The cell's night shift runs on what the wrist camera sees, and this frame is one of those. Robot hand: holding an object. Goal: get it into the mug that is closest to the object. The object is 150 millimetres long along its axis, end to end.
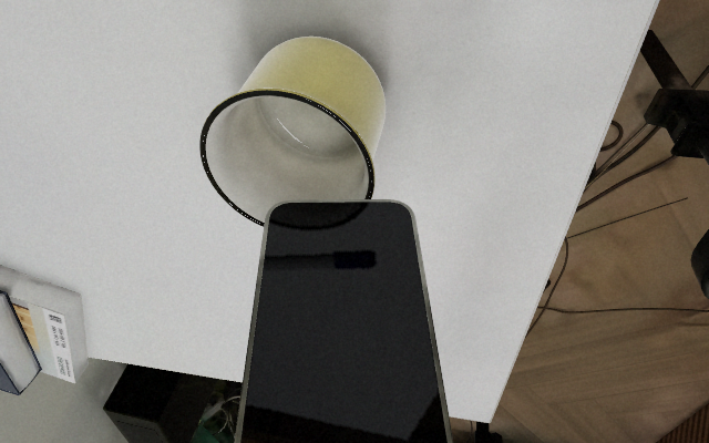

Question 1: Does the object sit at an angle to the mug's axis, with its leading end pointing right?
No

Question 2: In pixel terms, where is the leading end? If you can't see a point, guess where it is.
(340, 204)

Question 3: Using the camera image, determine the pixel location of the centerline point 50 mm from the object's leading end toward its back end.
(341, 284)

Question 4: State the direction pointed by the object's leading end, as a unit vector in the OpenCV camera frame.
[-0.03, -0.73, 0.68]

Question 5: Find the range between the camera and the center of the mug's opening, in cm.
25.1 cm

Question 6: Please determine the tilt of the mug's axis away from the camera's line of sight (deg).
42°

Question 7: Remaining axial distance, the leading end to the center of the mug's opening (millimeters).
12.5 mm

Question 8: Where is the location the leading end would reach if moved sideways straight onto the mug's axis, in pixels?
(278, 187)

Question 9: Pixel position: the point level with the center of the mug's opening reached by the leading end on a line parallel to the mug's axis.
(345, 189)

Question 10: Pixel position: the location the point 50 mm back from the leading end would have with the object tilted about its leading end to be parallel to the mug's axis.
(317, 278)
